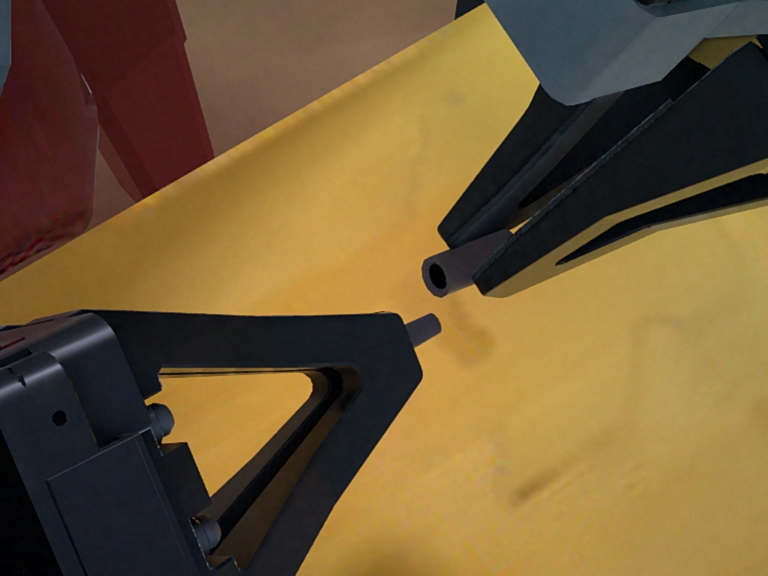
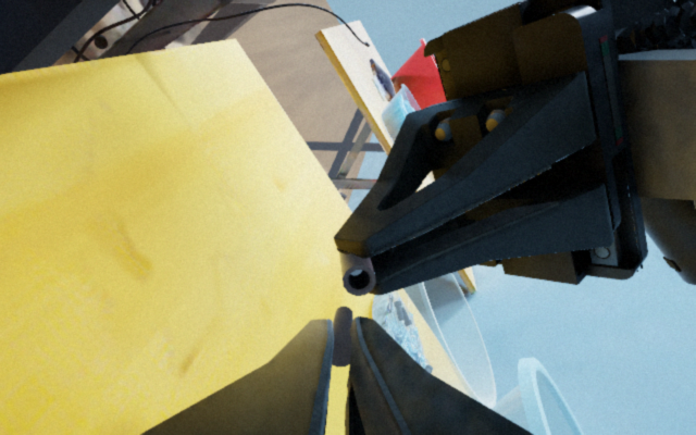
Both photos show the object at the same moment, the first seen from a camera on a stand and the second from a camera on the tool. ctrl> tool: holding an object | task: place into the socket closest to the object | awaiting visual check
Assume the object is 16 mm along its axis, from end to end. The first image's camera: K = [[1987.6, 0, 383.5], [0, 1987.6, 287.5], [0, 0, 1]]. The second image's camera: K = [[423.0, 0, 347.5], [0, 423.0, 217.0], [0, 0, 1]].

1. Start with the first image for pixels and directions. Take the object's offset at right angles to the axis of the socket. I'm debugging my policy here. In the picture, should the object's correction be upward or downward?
Upward
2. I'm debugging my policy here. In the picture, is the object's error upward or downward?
Downward
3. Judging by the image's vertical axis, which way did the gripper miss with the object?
Down
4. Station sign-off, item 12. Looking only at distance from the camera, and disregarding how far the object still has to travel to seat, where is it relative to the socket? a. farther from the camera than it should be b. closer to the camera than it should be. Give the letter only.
a
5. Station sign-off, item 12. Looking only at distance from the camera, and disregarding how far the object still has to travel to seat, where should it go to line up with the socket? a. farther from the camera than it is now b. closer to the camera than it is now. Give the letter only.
b
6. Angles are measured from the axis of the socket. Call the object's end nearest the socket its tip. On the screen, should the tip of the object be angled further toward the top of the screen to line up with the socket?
No
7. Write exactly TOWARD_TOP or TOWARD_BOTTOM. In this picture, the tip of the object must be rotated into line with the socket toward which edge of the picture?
TOWARD_BOTTOM
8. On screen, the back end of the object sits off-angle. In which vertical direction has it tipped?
Down
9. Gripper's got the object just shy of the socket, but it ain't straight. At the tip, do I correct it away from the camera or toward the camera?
Away
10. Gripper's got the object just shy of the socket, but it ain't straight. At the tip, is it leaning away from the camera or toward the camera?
Toward
